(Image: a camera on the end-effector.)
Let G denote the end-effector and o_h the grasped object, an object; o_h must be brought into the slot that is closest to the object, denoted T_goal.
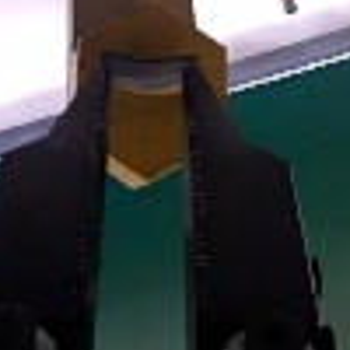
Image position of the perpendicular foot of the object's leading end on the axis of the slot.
[154, 85]

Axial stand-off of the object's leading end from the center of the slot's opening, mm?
Unclear when looking along the axis: roughly 0 to 18 mm. A look from the side would settle it.

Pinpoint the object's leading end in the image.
[146, 86]

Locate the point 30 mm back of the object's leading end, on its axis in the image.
[149, 59]

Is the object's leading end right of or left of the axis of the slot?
left

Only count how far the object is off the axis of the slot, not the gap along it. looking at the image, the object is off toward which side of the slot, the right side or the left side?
the left side

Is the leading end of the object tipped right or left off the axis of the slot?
right

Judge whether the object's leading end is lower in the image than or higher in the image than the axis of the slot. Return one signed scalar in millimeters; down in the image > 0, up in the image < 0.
0.2

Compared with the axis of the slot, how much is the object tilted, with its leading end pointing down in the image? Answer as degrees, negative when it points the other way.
0

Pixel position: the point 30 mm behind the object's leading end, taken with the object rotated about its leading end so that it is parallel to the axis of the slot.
[169, 61]

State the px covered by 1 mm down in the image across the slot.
5.5

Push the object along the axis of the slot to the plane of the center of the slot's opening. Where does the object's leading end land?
[144, 89]

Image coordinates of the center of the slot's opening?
[152, 88]
